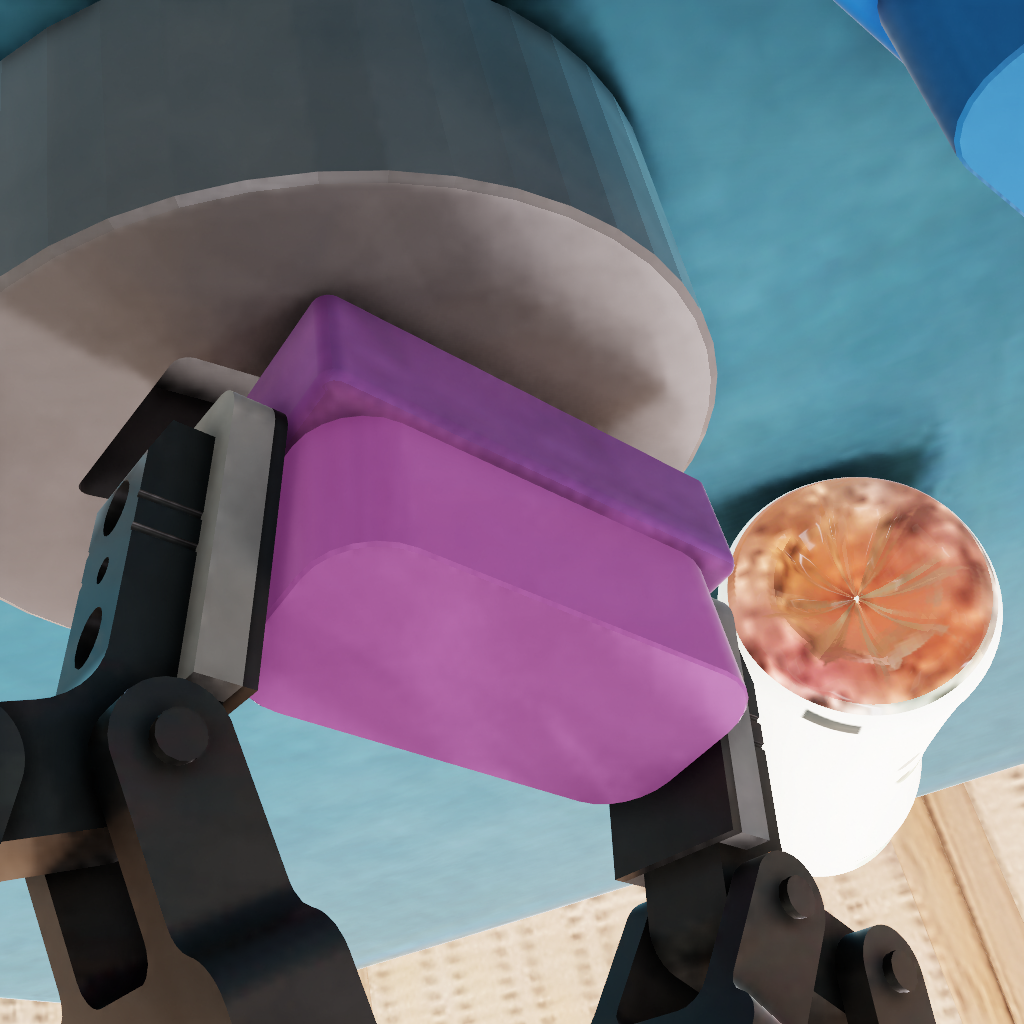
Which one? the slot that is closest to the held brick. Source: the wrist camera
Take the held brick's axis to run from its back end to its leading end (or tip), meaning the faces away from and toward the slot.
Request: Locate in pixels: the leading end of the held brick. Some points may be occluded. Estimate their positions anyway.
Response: [466, 476]
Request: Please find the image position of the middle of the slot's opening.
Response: [335, 479]
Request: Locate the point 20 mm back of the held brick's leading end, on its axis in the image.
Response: [486, 579]
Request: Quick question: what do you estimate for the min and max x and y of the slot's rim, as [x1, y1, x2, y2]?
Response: [73, 353, 567, 567]
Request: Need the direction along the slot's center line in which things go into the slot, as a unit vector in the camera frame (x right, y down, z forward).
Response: [-0.20, -0.84, 0.50]
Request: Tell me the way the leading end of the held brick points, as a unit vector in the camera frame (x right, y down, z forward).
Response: [-0.16, -0.68, 0.72]
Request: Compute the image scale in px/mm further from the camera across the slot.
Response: 3.7
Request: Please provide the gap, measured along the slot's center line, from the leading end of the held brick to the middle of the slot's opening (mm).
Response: 9.7 mm
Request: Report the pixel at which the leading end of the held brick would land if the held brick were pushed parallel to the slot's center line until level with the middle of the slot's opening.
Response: [453, 421]
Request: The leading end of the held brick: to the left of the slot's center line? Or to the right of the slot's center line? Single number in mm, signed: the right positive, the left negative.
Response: 18.5
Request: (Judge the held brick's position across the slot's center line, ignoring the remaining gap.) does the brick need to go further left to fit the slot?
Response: yes
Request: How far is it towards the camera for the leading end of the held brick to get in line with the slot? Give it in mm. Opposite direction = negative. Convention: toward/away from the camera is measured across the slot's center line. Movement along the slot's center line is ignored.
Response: -9.4
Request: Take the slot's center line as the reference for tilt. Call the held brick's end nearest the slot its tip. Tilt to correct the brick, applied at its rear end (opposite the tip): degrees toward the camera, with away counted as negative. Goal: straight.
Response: -15.7°
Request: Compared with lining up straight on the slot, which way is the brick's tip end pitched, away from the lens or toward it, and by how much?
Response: Away from the lens, 15.7°
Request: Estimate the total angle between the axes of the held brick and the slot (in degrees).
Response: 15.8°
